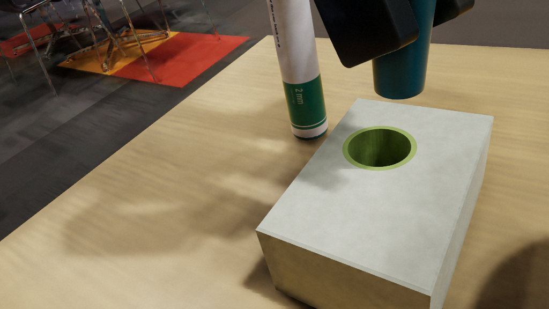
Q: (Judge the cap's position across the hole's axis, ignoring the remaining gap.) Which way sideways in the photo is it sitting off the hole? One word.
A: right
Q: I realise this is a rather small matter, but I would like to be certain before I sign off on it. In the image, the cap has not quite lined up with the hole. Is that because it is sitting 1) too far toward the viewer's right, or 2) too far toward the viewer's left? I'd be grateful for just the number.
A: 1
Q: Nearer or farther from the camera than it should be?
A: nearer
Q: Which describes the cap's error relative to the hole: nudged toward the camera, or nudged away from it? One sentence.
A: It's nudged toward the camera.
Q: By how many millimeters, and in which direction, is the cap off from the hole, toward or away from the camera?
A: 5.1 mm toward the camera
